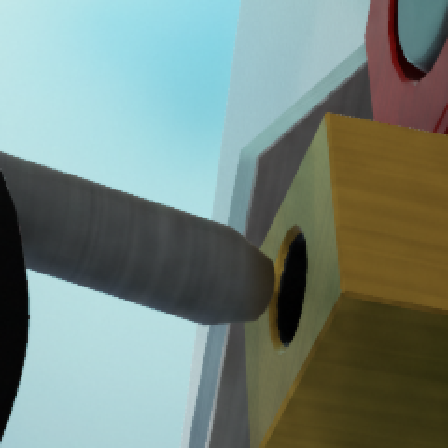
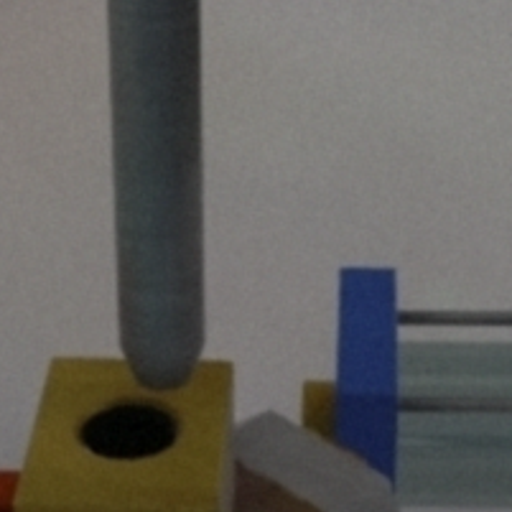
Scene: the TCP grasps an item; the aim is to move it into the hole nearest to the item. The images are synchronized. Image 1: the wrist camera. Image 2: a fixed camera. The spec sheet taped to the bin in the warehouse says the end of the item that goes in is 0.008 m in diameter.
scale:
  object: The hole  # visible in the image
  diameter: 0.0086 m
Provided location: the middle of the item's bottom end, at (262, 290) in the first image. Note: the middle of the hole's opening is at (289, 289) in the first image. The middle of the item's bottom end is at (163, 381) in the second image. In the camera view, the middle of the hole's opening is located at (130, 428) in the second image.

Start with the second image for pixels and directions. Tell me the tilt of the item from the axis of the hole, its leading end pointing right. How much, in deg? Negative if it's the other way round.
-2

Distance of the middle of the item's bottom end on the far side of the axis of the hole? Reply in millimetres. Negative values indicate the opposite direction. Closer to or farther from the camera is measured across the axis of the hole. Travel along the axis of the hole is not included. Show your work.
The second image: leading end at (163, 381), hole at (130, 428)
The first image: leading end at (262, 290), hole at (289, 289)
Let g be the gap along the axis, d the offset away from the second image's camera, and s the offset to the right in the second image
s ≈ 3.4 mm
In the second image it looks 4.1 mm out along the axis: 0.82 g + 0.58 d - 0.01 s = 4.1
In the first image it looks 2.0 mm out along the axis: 0.97 g - 0.17 d - 0.18 s = 2.0
Solving: g = 3.2 mm, d = 2.7 mm
Final answer: +2.7

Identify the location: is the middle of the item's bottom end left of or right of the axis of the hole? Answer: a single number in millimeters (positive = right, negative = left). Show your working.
Leading end at (163, 381), hole at (130, 428)
Gap along the axis ≈ 3.2 mm
Pushed straight in, it lands at (165, 410)
Its miss has a component of 36.2 px right
Scale that way ≈ 10.71 px/mm
Offset = 36.2 / 10.71 = 3.4 mm
Final answer: +3.4

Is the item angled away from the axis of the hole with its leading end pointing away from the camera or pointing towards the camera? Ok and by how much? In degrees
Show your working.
Leading end at (163, 381)
30 mm back along its center line: (155, 64)
If it were straight, that would be at (145, 86)
The difference has a component of 26.9 px away from the camera
At about 4.86 px/mm, that's 26.9 / 4.86 = 5.5 mm
Its tail end leans asin(5.5 / 30) = 11° that way, so its leading end points towards the camera
Final answer: 11 degrees towards
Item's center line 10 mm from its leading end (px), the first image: (146, 252)
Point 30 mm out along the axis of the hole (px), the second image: (107, 136)
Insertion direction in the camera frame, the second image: [0.01, 0.83, 0.56]
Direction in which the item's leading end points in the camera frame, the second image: [-0.01, 0.92, 0.39]
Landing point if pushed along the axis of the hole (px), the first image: (302, 298)

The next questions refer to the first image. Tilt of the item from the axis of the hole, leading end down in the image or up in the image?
Down
